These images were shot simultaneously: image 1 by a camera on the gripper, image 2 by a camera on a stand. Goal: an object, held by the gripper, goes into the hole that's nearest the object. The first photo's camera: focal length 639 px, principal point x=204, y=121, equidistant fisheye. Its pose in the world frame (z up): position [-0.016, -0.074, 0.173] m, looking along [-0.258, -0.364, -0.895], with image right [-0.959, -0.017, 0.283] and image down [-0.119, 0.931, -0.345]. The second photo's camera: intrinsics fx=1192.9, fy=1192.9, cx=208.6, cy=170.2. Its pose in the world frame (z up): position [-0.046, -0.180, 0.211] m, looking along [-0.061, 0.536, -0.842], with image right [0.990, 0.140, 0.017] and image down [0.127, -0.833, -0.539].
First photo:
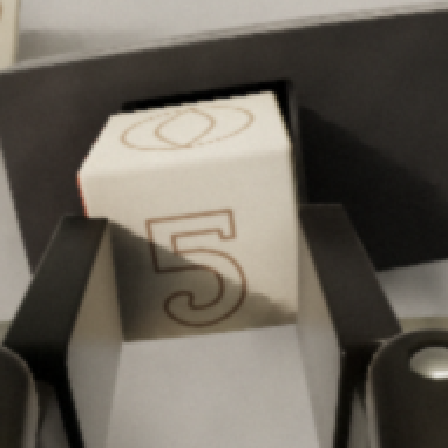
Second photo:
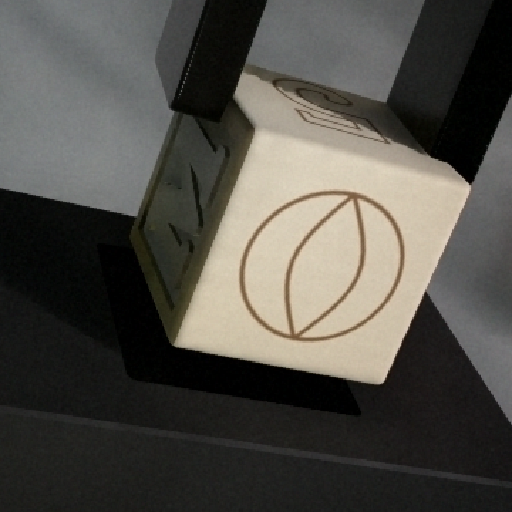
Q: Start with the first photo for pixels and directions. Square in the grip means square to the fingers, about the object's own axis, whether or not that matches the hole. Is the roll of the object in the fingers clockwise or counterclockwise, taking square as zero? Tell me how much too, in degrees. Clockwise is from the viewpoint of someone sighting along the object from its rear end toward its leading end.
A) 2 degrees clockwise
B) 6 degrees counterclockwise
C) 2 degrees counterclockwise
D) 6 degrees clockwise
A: B
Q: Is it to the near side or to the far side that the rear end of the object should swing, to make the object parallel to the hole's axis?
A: Near side
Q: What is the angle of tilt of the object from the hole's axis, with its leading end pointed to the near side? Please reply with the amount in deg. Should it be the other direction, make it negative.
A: +4
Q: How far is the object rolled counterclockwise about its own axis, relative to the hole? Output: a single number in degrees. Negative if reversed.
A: 0
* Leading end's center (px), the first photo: x=204, y=178
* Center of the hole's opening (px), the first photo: x=218, y=171
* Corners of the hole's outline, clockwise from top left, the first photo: x=120, y=102, x=293, y=77, x=311, y=235, x=149, y=257
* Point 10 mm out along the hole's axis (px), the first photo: x=218, y=187
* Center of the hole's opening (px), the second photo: x=223, y=325
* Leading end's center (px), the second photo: x=249, y=310
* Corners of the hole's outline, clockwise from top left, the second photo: x=95, y=241, x=298, y=282, x=363, y=417, x=127, y=378
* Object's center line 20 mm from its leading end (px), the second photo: x=301, y=182
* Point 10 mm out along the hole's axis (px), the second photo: x=248, y=265
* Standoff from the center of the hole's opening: 3.2 mm
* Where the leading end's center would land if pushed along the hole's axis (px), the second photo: x=241, y=328
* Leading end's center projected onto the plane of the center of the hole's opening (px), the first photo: x=204, y=173
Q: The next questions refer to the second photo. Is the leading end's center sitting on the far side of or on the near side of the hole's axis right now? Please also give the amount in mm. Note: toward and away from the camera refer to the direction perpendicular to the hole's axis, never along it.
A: 1.1 mm to the far side
